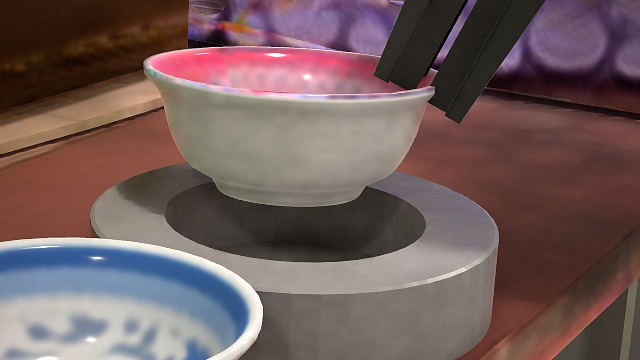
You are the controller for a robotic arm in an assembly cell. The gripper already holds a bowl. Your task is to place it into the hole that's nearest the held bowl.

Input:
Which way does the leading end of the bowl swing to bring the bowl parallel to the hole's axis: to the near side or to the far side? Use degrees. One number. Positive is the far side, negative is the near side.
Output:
+5
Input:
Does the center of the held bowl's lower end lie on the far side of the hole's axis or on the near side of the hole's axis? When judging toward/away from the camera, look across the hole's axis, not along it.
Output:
Far side
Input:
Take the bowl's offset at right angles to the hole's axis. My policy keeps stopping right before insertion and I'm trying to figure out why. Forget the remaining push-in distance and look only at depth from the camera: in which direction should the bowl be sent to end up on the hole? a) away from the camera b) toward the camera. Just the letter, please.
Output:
b
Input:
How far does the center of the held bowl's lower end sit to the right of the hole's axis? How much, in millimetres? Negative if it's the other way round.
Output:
-2.3
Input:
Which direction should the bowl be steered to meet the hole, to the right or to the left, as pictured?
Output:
It should be steered to the right.
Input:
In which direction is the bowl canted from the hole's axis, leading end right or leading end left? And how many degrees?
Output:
0°
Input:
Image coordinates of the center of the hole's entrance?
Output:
(295, 215)
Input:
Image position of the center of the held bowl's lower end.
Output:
(288, 189)
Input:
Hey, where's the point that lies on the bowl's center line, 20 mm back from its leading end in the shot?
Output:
(292, 121)
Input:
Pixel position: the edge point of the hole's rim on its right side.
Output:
(426, 222)
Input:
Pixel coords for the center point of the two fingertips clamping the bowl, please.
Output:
(428, 80)
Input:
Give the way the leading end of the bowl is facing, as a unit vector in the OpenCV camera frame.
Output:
[-0.05, 0.97, 0.22]
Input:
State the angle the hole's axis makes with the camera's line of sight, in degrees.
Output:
71
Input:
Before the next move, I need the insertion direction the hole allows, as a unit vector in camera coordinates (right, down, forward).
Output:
[-0.05, 0.95, 0.31]
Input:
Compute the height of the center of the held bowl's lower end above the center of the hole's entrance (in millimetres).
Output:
2.8
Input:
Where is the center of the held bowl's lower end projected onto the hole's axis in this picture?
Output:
(295, 206)
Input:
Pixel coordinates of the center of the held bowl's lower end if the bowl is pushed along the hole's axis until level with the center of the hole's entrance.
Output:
(288, 198)
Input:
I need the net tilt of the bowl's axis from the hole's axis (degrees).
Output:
5
